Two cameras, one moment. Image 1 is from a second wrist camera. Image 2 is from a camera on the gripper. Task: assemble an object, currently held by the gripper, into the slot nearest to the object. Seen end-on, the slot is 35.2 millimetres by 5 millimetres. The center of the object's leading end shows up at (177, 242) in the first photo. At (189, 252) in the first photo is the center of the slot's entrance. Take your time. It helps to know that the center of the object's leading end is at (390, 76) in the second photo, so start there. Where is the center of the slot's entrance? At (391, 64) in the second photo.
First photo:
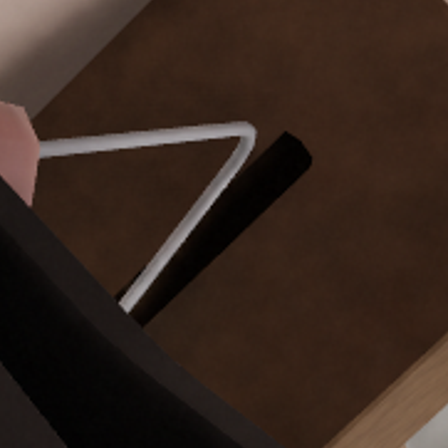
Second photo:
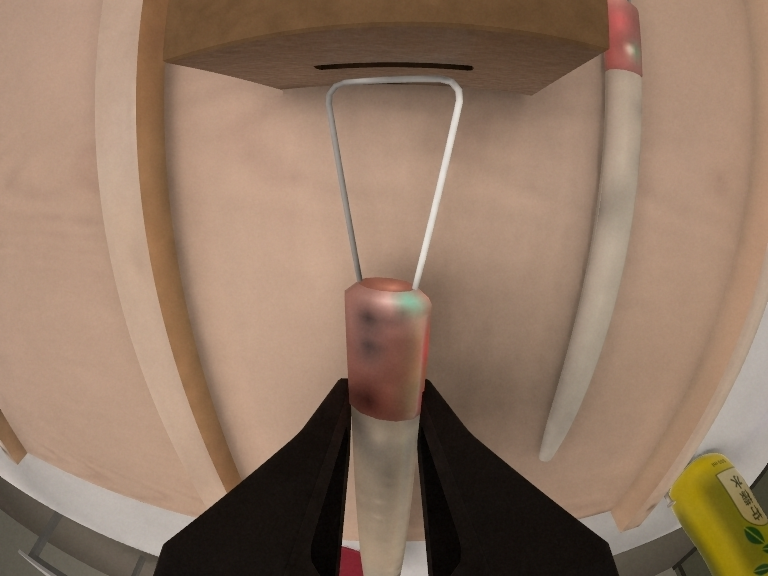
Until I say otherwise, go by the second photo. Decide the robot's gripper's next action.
Roll the object 8.4° clockwise, as seen from its rear end. Then guide it straight in.
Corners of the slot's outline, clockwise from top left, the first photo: (66, 342), (288, 127), (317, 160), (92, 376)
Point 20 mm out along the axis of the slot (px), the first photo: (119, 243)
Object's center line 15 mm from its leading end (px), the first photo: (122, 236)
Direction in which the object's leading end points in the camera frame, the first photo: [0.36, 0.11, 0.93]
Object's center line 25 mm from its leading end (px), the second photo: (389, 184)
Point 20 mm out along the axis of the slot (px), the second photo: (388, 152)
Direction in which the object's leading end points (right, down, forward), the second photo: [0.01, -0.92, -0.39]
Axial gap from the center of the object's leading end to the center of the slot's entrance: 2.5 mm
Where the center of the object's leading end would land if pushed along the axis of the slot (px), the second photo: (391, 66)
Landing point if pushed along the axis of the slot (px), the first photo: (185, 243)
